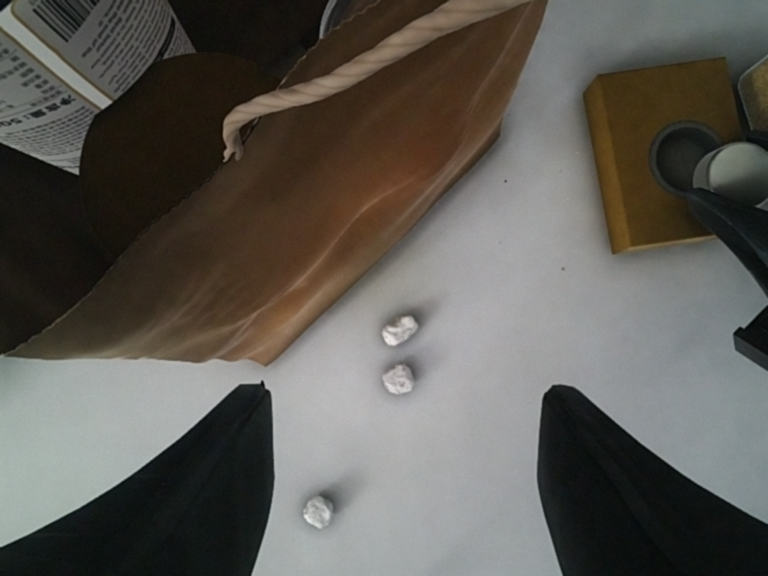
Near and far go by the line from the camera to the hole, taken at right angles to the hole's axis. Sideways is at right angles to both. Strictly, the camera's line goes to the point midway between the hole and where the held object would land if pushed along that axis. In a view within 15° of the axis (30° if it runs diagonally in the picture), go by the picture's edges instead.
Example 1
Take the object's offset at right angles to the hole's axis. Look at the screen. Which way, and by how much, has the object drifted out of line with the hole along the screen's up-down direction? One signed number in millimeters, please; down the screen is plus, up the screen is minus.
+22.1 mm

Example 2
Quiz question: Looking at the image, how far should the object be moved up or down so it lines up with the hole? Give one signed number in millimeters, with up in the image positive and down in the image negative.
+22.1 mm

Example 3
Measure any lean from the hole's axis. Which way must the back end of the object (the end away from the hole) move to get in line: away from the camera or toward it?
Away from the camera

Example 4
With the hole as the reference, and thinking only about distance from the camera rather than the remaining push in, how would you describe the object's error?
Further from the camera than the target
